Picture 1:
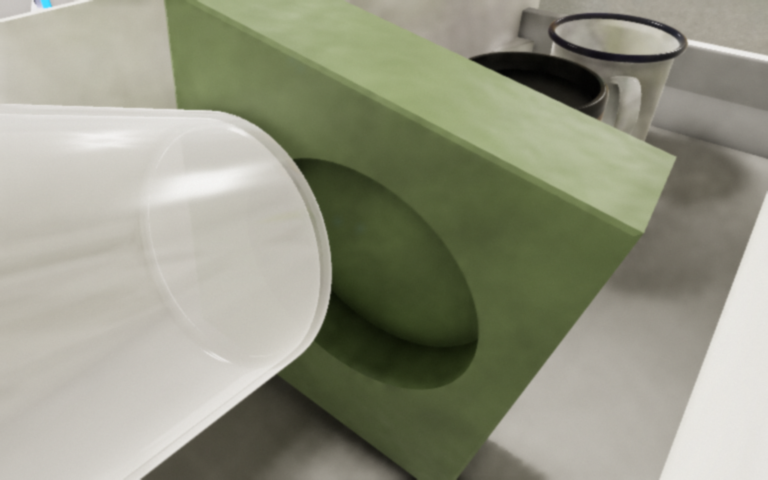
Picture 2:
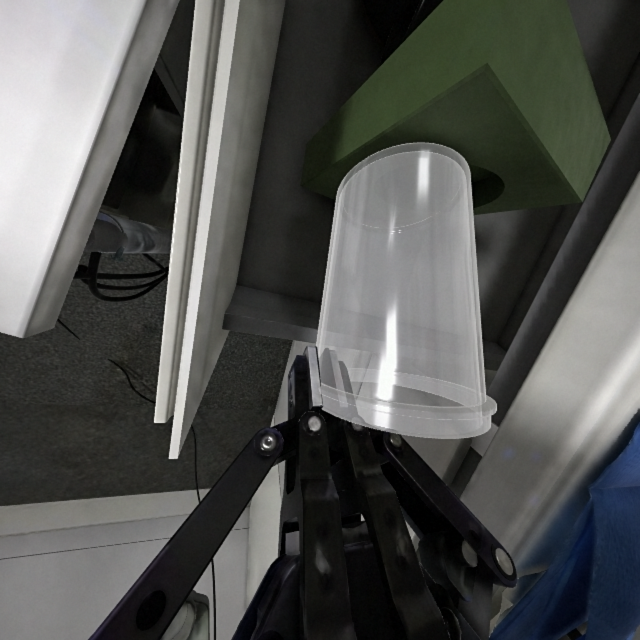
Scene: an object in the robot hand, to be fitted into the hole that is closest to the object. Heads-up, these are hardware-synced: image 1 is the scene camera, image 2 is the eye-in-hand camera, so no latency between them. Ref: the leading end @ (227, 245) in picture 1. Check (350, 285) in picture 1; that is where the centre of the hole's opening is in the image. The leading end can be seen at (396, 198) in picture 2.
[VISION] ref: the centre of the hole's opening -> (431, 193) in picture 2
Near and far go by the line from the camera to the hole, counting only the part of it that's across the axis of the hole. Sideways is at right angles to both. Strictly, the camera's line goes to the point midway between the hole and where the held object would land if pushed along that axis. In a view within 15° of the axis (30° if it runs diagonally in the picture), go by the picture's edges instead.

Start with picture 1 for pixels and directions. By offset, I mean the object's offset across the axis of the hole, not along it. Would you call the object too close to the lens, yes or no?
No
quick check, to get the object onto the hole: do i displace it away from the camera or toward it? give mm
toward the camera, 13.7 mm
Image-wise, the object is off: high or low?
High
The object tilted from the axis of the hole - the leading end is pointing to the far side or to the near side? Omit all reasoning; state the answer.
far side
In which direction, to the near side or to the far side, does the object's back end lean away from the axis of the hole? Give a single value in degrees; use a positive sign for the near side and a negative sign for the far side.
16
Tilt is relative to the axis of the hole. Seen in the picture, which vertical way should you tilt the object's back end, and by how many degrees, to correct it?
Down, 12°
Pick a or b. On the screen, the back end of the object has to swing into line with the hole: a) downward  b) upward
a
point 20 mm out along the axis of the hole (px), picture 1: (308, 327)
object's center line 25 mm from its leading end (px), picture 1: (155, 269)
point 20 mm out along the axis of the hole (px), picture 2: (422, 221)
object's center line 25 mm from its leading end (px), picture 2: (394, 234)
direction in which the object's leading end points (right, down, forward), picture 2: [0.07, -0.99, 0.08]
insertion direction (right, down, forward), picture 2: [0.18, -0.95, -0.24]
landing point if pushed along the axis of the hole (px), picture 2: (402, 172)
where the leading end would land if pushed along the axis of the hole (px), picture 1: (261, 220)
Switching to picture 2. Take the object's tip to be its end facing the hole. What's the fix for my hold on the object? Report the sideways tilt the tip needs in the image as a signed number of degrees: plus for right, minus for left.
12°
